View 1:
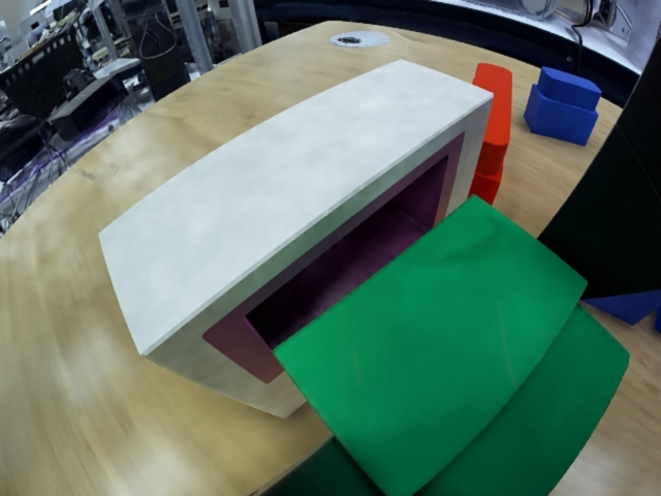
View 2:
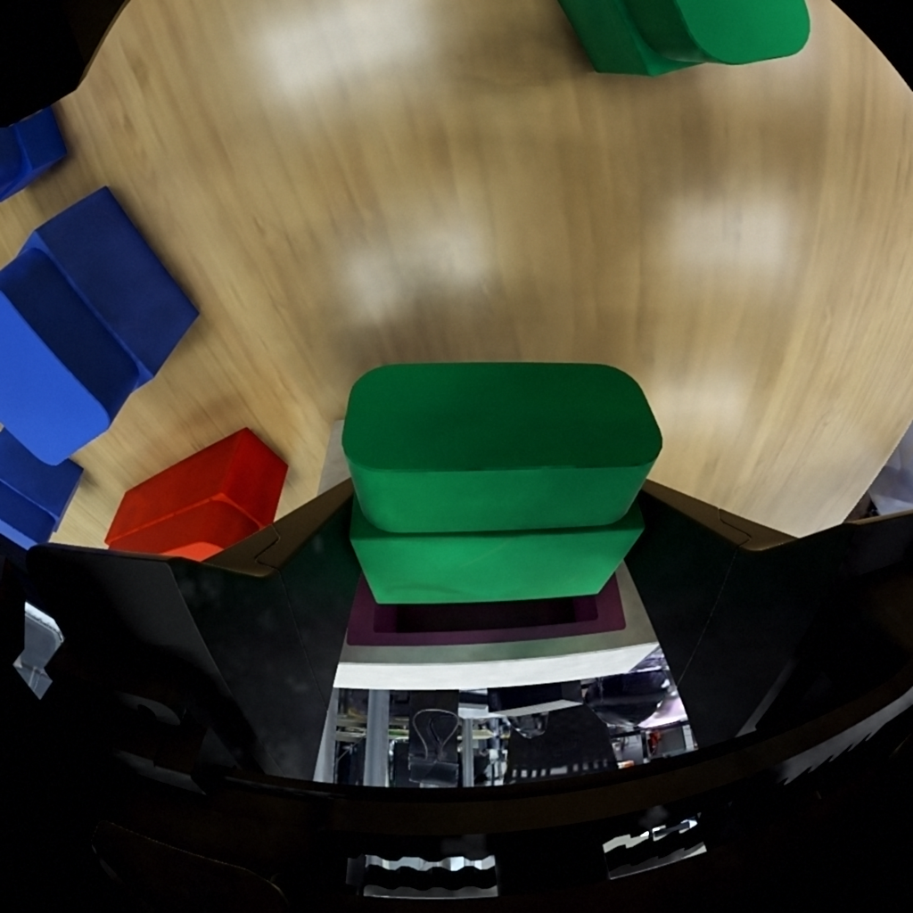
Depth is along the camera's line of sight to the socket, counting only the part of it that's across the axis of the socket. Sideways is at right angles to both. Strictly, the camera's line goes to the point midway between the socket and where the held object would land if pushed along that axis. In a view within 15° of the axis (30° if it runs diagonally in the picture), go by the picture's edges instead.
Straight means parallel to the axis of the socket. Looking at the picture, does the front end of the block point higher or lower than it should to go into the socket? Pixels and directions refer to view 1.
higher
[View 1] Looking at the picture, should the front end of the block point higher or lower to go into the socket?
lower
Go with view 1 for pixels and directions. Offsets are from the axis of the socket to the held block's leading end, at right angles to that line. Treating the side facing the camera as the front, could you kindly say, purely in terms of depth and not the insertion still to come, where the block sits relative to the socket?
Behind it
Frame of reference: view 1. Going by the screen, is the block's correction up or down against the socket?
The correction is up on the screen.
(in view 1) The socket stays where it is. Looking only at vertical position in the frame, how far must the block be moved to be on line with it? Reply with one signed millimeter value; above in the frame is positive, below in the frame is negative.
+2.7 mm
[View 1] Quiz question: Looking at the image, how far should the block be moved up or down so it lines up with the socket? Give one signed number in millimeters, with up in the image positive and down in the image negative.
+2.7 mm
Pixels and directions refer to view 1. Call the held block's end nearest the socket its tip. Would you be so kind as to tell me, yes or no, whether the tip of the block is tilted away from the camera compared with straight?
Yes
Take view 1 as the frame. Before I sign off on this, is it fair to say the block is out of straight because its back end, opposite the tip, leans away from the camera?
No
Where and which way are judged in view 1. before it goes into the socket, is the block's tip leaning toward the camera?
no
